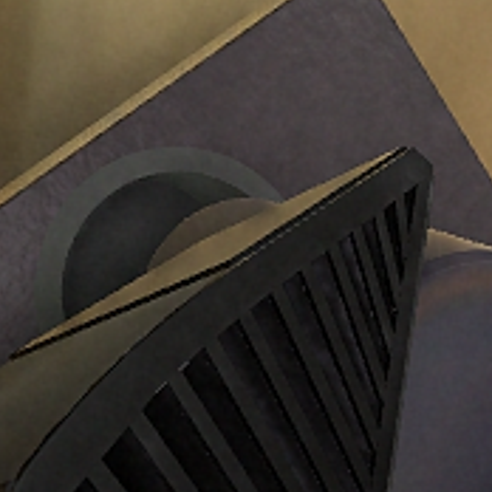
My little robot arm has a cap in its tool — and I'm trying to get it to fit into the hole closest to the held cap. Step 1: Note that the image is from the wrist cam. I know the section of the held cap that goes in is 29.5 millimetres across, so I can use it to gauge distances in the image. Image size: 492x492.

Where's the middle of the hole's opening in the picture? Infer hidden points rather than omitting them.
[184, 291]

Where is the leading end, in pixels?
[240, 302]

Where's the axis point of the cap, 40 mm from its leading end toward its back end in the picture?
[428, 423]

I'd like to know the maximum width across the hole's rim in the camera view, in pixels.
240 px

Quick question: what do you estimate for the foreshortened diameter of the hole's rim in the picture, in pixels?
231 px

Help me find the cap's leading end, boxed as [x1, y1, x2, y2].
[137, 197, 332, 403]

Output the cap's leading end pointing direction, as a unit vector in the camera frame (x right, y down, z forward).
[-0.52, -0.23, 0.82]

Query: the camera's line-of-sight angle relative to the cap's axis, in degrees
30°

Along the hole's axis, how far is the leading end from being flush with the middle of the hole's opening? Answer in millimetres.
14 mm

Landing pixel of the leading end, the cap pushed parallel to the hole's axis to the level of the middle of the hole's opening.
[202, 296]

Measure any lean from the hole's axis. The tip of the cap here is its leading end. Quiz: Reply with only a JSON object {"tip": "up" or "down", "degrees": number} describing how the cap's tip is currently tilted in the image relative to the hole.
{"tip": "up", "degrees": 12}

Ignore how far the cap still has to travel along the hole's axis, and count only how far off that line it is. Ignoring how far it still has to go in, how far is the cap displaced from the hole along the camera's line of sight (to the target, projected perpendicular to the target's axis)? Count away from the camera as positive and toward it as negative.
+3 mm

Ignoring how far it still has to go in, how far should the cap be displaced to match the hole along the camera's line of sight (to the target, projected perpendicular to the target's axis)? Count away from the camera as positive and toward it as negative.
-3 mm

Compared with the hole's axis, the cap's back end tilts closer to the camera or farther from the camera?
Farther

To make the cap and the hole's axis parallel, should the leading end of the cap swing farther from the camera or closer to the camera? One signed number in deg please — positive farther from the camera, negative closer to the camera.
7
